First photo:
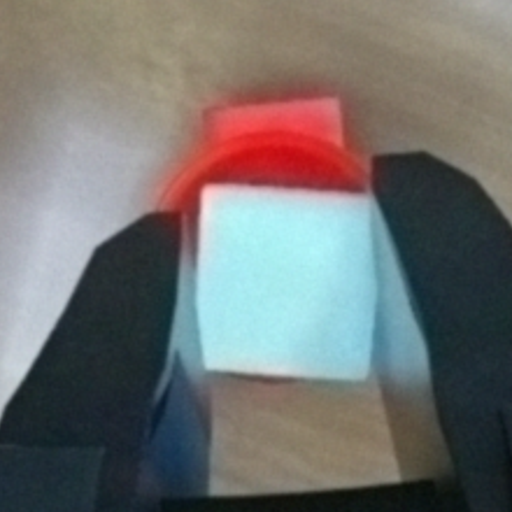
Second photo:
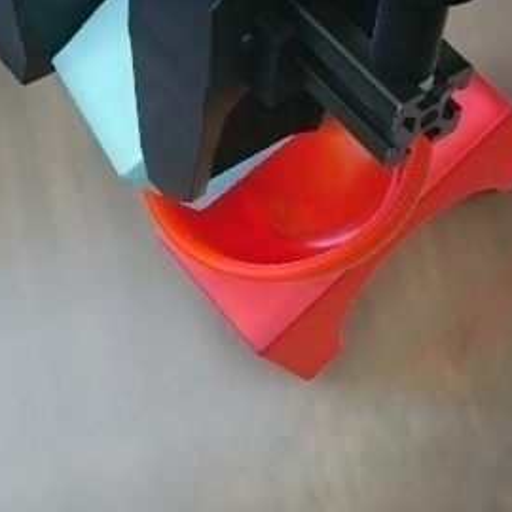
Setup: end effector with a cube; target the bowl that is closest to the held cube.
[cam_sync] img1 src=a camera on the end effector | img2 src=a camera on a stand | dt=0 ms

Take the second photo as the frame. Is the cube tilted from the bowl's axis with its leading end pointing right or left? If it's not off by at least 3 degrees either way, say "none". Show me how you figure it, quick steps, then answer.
Leading end at (224, 102)
10 mm back along its center line: (192, 84)
If it were straight, that would be at (199, 78)
The difference has a component of 6.4 px left
At about 6.75 px/mm, that's 6.4 / 6.75 = 0.9 mm
Its tail end leans asin(0.9 / 10) = 5° that way, so its leading end points right
Answer: Right
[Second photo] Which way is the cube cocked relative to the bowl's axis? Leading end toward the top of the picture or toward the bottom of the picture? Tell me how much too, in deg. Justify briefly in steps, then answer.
Leading end at (224, 102)
10 mm back along its center line: (192, 84)
If it were straight, that would be at (199, 78)
The difference has a component of 4.5 px toward the bottom of the picture
At about 6.73 px/mm, that's 4.5 / 6.73 = 0.7 mm
Its tail end leans asin(0.7 / 10) = 4° that way, so its leading end points toward the top of the picture
Answer: 4 degrees up
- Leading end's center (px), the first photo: (287, 263)
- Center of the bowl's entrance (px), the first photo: (275, 263)
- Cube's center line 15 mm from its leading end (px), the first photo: (287, 277)
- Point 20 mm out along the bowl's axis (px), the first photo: (272, 295)
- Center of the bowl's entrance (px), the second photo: (278, 127)
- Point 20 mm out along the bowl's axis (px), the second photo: (231, 82)
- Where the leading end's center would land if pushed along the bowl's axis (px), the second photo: (254, 129)
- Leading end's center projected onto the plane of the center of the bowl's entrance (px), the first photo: (288, 247)
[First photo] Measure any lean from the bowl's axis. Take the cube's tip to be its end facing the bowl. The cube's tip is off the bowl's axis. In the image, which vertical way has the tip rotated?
Down
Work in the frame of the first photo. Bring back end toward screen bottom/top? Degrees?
Toward screen bottom, 7°
